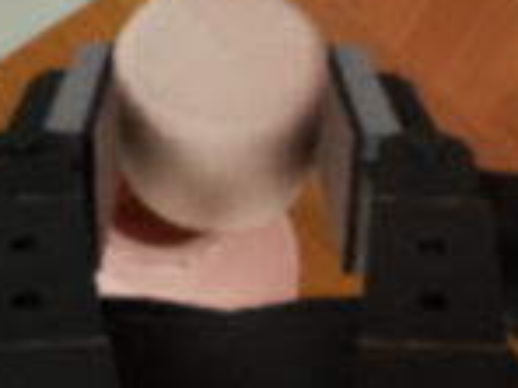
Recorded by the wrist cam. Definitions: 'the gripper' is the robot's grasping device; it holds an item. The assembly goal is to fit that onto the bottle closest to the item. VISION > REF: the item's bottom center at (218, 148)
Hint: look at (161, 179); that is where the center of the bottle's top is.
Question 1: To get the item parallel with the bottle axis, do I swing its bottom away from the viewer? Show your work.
If it were straight, the item would be seen about 25° from end-on
It's seen about 33° from end-on
Its back end leans 33 - 25 = 8° away from the viewer, so its bottom points toward the viewer
So: Yes

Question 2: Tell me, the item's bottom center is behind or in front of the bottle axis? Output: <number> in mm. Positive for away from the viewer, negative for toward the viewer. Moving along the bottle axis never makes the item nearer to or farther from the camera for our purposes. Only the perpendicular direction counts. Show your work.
Bottom at (218, 148), bottle at (161, 179)
Gap along the axis ≈ 10.5 mm
Pushed straight on, it lands at (210, 170)
Its miss has a component of 20.9 px away from the viewer
Scale that way ≈ 4.97 px/mm
Offset = 20.9 / 4.97 = 4.2 mm
So: 4.2

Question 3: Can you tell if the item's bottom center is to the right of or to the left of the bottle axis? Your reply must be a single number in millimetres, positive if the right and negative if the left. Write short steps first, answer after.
Bottom at (218, 148), bottle at (161, 179)
Gap along the axis ≈ 10.5 mm
Pushed straight on, it lands at (210, 170)
Its miss has a component of 45.0 px to the right
Scale that way ≈ 5.5 px/mm
Offset = 45.0 / 5.5 = 8.2 mm
So: 8.2

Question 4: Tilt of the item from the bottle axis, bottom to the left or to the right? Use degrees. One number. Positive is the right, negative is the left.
9

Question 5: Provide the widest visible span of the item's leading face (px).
193 px

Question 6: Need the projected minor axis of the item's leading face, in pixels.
158 px

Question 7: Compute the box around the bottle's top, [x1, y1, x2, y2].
[80, 106, 243, 255]

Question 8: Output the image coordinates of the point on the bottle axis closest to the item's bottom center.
(166, 157)
